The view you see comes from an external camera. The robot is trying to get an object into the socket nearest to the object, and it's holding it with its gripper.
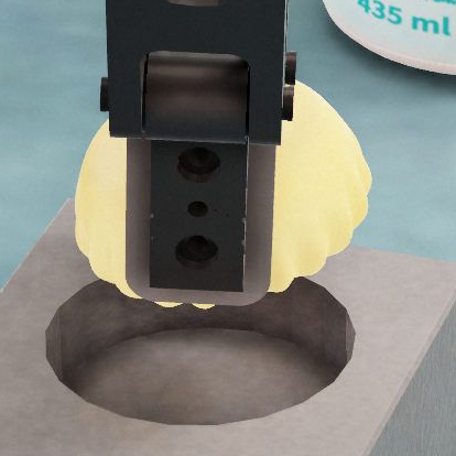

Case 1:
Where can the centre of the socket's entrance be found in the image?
[200, 338]

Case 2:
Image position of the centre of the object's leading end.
[228, 227]

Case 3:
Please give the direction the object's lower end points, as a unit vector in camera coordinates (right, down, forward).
[0.17, 0.76, 0.62]

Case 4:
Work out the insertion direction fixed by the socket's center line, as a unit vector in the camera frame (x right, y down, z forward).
[0.00, 0.82, 0.57]

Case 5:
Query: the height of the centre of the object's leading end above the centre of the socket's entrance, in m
0.0155 m

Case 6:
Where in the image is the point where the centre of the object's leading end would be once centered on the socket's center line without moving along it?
[197, 254]

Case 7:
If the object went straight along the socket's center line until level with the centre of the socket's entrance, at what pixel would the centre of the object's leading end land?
[231, 311]

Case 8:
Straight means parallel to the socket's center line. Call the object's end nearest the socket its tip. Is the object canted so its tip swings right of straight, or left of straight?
Right

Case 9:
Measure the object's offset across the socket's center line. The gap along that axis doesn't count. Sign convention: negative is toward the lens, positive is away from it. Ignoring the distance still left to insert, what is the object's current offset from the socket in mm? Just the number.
7.8

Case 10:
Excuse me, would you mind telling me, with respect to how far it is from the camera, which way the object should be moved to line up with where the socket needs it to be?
Nearer the camera

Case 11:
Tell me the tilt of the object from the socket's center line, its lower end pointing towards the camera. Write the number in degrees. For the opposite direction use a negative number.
-4

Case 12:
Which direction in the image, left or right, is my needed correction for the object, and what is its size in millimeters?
Left, 5.0 mm

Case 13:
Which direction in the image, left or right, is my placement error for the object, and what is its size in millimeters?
Right, 5.0 mm

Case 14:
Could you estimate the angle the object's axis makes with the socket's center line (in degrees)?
11°
